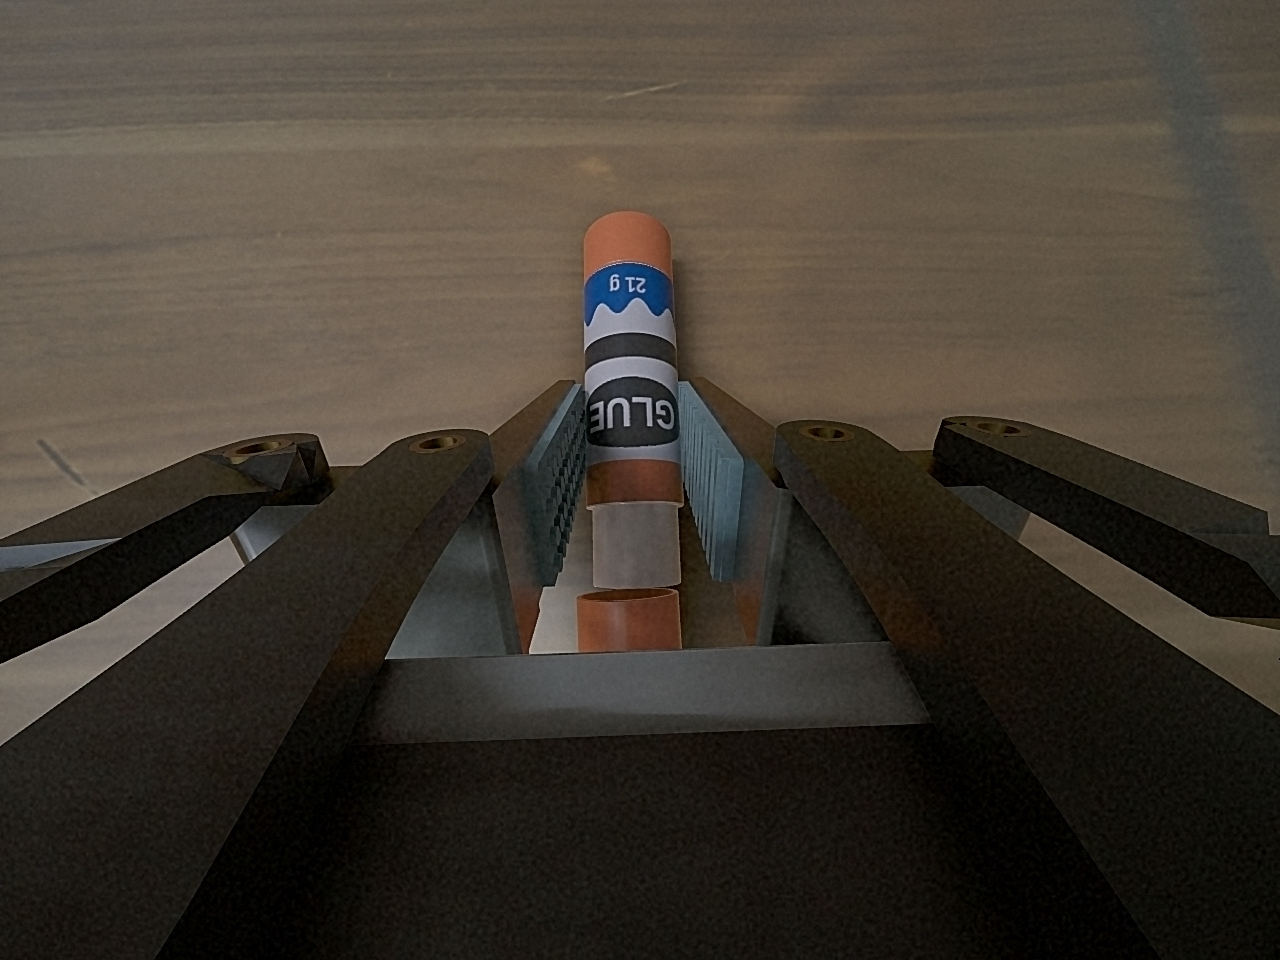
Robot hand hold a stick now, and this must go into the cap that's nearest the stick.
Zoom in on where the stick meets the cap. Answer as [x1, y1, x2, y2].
[460, 250, 840, 630]
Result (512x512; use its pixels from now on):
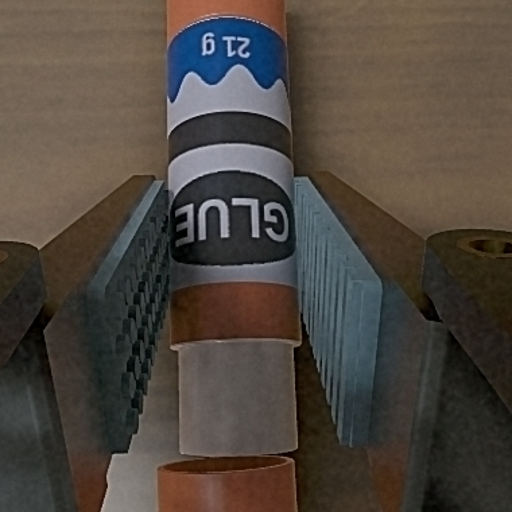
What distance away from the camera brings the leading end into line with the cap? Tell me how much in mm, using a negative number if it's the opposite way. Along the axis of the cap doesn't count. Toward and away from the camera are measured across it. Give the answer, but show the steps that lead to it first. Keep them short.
Leading end at (238, 449), cap at (225, 463)
Gap along the axis ≈ 2.3 mm
Pushed straight in, it lands at (239, 461)
Its miss has a component of 0.9 px further from the camera
Scale that way ≈ 0.6 px/mm
Offset = 0.9 / 0.6 = 1.5 mm
Final answer: -1.5
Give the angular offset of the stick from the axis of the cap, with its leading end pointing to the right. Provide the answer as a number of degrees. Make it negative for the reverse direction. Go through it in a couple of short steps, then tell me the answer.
Leading end at (238, 449)
50 mm back along its center line: (231, 203)
If it were straight, that would be at (226, 204)
The difference has a component of 5.5 px to the right
At about 4.78 px/mm, that's 5.5 / 4.78 = 1.2 mm
Its tail end leans asin(1.2 / 50) = 1° that way, so its leading end points to the left
Final answer: -1
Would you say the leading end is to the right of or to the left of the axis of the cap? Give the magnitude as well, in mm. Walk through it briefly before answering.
Leading end at (238, 449), cap at (225, 463)
Gap along the axis ≈ 2.3 mm
Pushed straight in, it lands at (239, 461)
Its miss has a component of 13.8 px to the right
Scale that way ≈ 5.21 px/mm
Offset = 13.8 / 5.21 = 2.6 mm
Final answer: 2.6 mm right
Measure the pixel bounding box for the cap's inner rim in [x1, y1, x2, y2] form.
[163, 456, 286, 472]
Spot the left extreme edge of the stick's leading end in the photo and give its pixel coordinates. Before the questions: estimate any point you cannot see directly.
(180, 451)
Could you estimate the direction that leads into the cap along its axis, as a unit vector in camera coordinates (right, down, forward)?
[0.05, 0.98, -0.17]
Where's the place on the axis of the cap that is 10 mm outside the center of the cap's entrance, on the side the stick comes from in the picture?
(223, 410)
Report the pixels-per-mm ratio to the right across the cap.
5.2
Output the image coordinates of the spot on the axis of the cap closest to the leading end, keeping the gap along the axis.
(225, 451)
